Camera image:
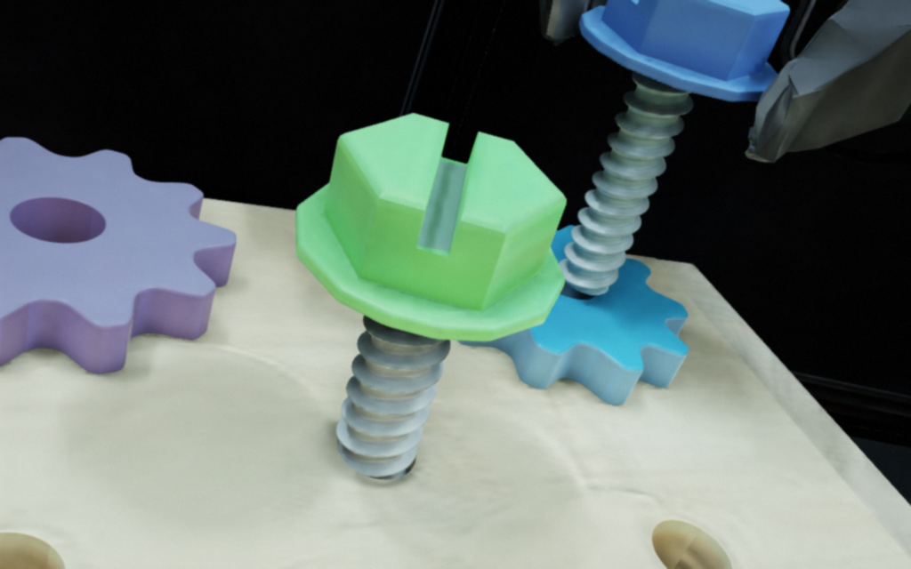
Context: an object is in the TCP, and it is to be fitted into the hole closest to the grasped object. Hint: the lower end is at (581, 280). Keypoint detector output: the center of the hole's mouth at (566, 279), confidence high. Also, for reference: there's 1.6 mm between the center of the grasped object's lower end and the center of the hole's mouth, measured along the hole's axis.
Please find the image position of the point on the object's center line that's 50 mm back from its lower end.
(681, 36)

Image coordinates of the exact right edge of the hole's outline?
(597, 293)

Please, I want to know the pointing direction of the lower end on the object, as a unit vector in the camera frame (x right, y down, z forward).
[-0.25, 0.80, 0.55]

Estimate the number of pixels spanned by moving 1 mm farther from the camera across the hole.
2.3

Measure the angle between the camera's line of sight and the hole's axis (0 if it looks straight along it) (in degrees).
64 deg

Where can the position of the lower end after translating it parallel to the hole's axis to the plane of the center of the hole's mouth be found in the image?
(578, 287)

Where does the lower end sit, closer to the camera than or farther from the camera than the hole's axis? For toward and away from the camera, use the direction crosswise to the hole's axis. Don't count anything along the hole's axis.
Closer

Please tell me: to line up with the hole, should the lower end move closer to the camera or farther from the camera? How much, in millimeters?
Farther, 1 mm

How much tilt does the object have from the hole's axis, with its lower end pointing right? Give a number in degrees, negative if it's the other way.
2

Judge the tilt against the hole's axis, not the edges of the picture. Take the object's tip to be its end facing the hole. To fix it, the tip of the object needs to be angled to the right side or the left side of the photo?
It needs to be angled to the left side.

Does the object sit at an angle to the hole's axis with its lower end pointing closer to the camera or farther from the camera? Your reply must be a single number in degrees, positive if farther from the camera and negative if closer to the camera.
4

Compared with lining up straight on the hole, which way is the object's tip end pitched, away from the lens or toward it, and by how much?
Away from the lens, 4°
